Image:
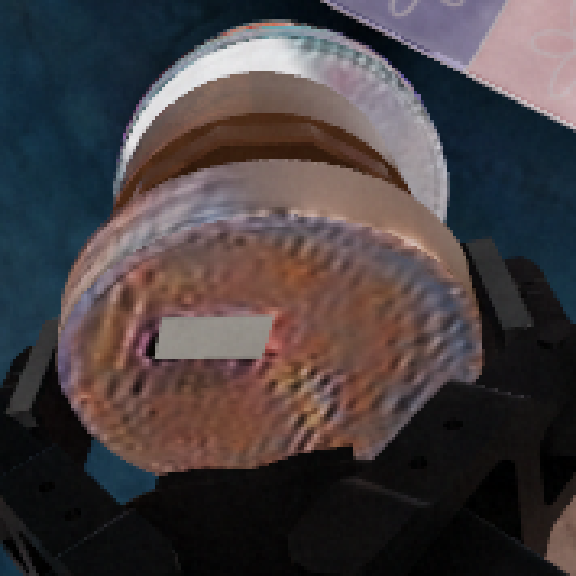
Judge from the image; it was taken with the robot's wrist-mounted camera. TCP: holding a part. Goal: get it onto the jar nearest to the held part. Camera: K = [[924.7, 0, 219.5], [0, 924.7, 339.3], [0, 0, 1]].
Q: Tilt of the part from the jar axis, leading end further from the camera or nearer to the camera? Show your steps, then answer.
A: If it were straight, the part would be seen about 26° from end-on
It's seen about 47° from end-on
Its rear end leans 47 - 26 = 21° further from the camera, so its leading end points nearer to the camera
Answer: nearer
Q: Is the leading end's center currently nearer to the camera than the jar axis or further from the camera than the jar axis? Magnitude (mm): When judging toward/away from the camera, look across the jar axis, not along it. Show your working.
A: Leading end at (266,322), jar at (266,296)
Gap along the axis ≈ 22.6 mm
Pushed straight on, it lands at (263,279)
Its miss has a component of 17.3 px nearer to the camera
Scale that way ≈ 3.98 px/mm
Offset = 17.3 / 3.98 = 4.3 mm
Answer: 4.3 mm nearer
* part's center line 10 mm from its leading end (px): (268,359)
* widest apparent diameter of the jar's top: 331 px
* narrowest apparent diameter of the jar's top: 298 px
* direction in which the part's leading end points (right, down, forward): [-0.01, -0.74, 0.67]
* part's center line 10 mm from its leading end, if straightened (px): (268,345)
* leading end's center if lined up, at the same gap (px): (270,341)
